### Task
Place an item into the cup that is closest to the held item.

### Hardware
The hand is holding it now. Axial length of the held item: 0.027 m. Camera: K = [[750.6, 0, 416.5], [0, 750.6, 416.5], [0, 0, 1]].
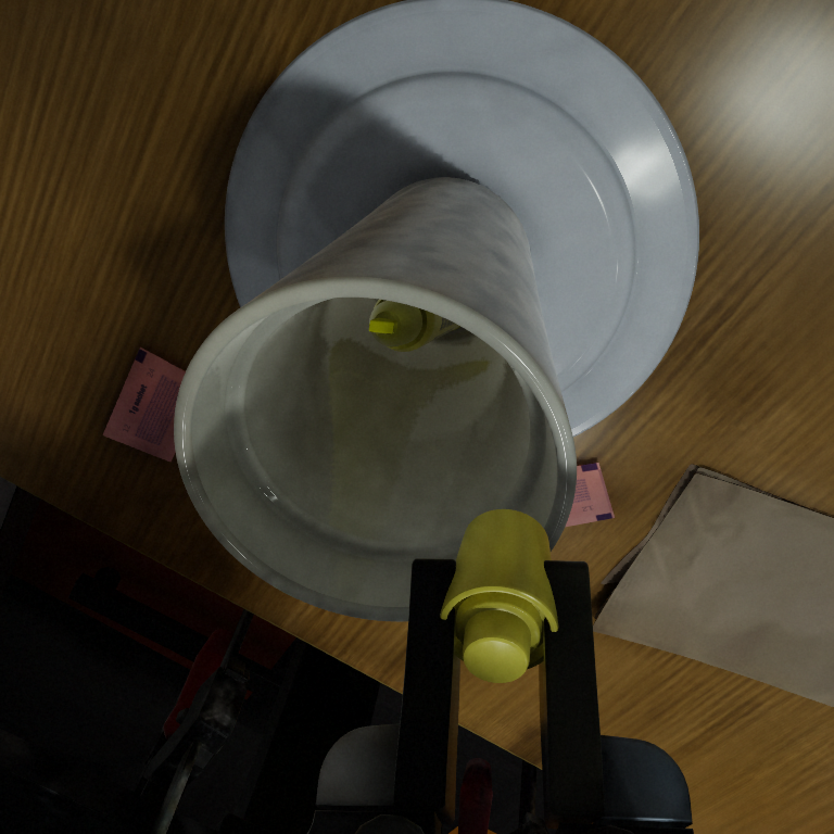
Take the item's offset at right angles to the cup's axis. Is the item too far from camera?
No
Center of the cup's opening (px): (367, 473)
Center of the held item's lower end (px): (505, 542)
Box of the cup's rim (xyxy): [188, 299, 556, 609]
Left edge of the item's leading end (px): (463, 532)
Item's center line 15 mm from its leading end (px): (500, 602)
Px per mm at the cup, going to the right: 4.5
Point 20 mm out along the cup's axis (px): (346, 530)
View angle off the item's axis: 39 degrees
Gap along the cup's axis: 27.9 mm
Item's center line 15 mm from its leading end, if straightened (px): (501, 603)
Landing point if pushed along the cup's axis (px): (512, 457)
